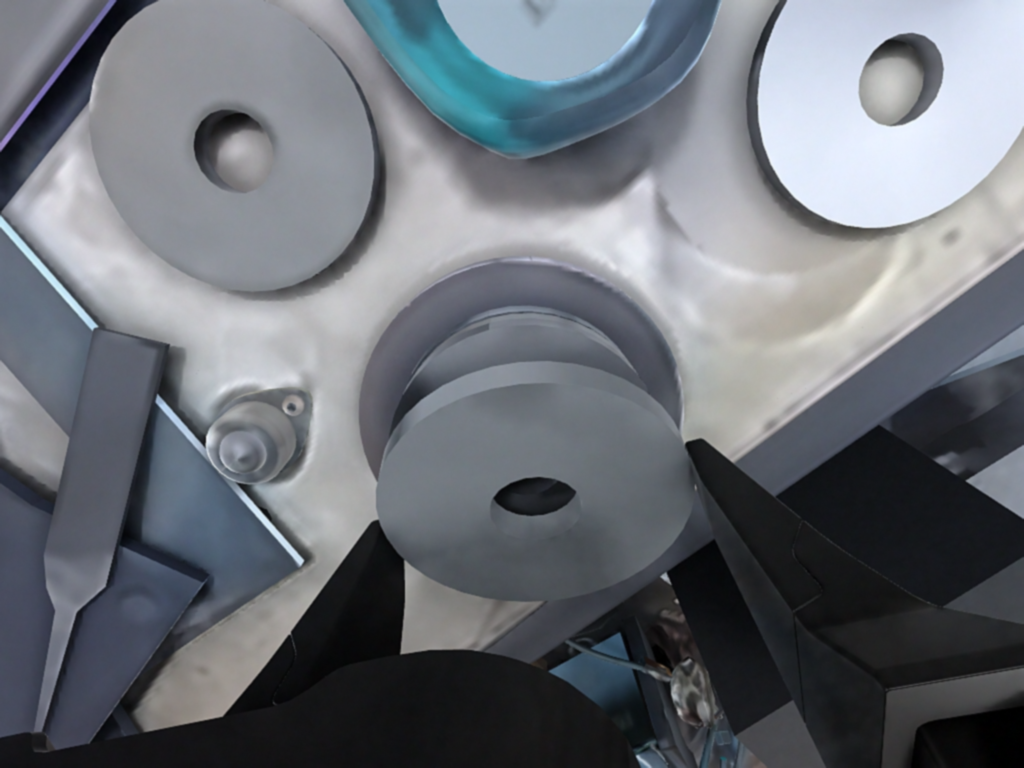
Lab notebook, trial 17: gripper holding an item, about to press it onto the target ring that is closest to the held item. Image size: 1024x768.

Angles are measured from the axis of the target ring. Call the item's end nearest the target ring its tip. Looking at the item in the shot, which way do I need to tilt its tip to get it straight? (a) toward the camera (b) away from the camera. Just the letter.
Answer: b
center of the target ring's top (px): (526, 459)
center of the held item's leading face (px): (533, 486)
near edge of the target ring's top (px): (513, 324)
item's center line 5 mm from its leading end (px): (535, 501)
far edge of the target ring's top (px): (537, 574)
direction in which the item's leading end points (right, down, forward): [-0.03, -0.60, 0.80]
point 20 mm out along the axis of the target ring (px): (529, 497)
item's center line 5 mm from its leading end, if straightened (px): (535, 496)
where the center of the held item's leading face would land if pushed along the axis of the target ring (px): (531, 458)
